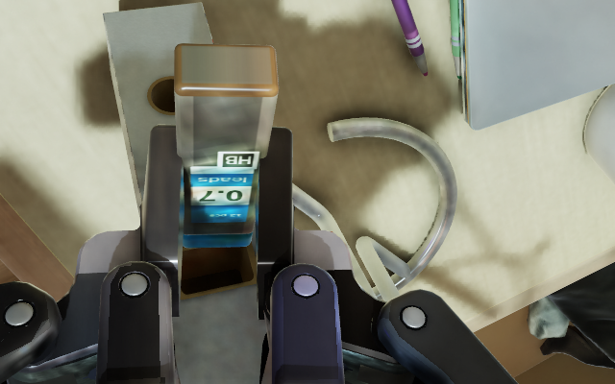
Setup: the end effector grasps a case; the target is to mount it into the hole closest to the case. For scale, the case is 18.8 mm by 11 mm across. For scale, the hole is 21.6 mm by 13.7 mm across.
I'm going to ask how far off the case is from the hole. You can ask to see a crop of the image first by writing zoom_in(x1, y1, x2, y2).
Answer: zoom_in(110, 50, 400, 340)
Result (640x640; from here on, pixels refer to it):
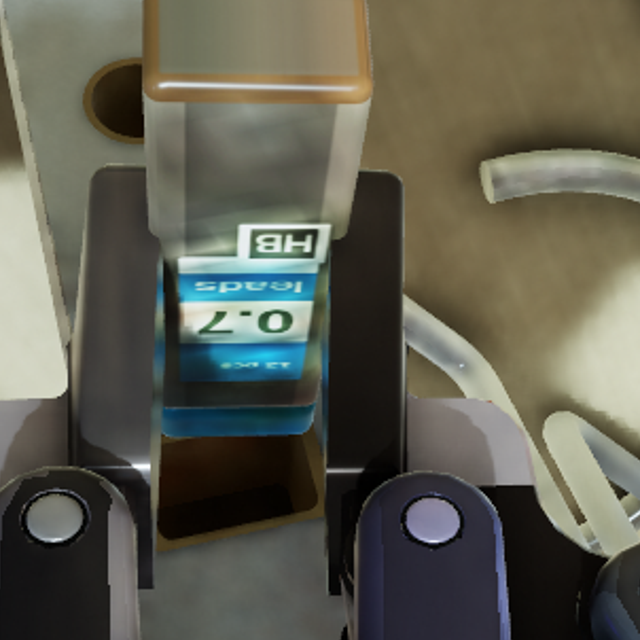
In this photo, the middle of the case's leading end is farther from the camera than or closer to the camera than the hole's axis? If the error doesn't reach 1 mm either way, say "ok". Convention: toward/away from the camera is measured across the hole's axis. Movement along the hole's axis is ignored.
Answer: farther
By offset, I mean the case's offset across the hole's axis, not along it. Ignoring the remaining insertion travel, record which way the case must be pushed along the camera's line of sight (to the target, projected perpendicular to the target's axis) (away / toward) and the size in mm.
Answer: Toward, 1.6 mm
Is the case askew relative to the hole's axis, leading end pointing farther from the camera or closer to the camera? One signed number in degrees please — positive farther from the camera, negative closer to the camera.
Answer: +2
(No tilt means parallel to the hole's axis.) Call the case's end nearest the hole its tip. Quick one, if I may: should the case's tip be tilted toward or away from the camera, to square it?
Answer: Toward
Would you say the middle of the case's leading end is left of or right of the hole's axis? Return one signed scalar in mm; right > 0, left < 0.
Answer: -0.3
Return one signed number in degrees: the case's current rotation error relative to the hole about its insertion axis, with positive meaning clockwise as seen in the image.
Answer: 11
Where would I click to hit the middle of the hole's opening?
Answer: (230, 478)
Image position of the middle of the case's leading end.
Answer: (234, 399)
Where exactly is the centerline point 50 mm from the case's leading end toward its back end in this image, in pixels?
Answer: (248, 185)
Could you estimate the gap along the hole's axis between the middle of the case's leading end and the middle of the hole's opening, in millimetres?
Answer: 20.8 mm
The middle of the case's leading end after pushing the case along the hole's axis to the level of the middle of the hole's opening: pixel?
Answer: (229, 467)
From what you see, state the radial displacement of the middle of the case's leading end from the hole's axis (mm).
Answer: 1.6 mm
